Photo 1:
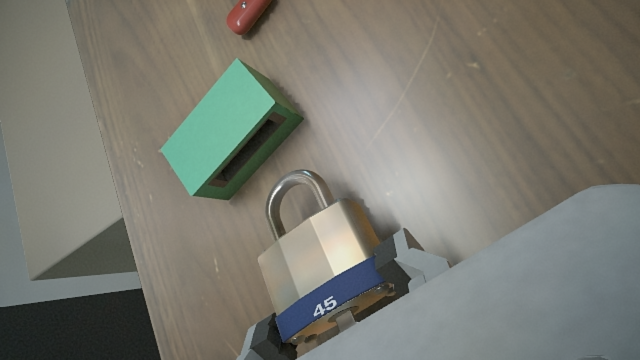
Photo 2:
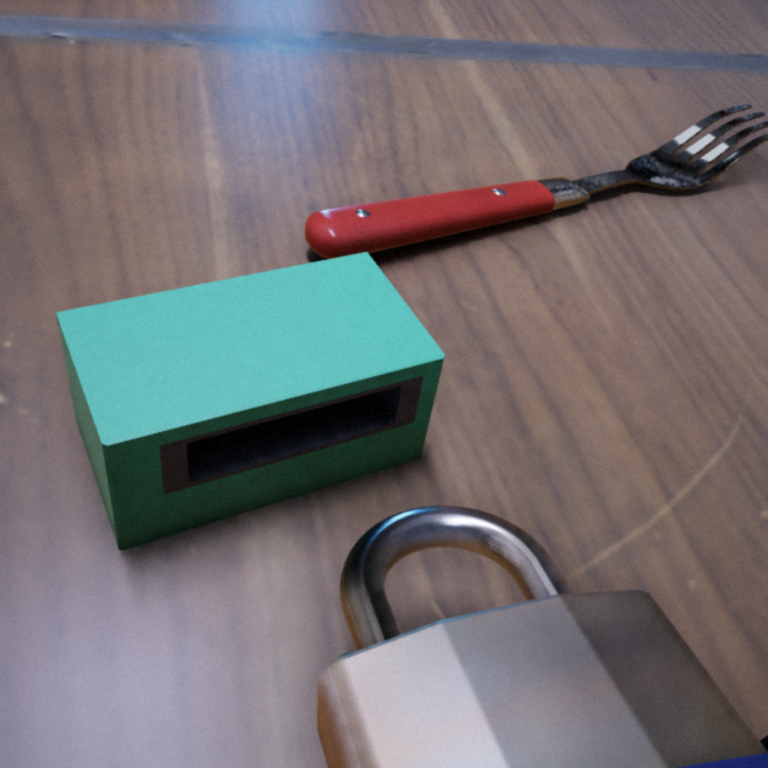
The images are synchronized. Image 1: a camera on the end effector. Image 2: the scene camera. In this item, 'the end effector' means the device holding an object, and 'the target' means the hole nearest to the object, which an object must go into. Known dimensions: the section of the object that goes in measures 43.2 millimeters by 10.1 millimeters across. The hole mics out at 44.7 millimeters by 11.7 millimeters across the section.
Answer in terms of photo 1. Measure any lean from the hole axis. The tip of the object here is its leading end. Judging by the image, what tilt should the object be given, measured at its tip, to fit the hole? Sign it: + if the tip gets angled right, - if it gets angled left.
-13°
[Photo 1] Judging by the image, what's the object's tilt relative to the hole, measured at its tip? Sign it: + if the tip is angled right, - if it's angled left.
13°
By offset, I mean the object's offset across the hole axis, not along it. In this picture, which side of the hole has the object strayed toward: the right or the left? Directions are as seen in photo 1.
It has strayed toward the right.
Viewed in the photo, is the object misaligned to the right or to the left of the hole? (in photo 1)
Right
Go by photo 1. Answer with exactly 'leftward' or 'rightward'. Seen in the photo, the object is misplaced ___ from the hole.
rightward
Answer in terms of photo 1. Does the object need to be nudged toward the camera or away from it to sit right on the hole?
Away from it
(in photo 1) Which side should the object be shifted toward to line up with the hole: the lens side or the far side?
the far side
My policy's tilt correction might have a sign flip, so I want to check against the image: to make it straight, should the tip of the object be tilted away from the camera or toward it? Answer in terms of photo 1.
The tip should be tilted toward the camera.
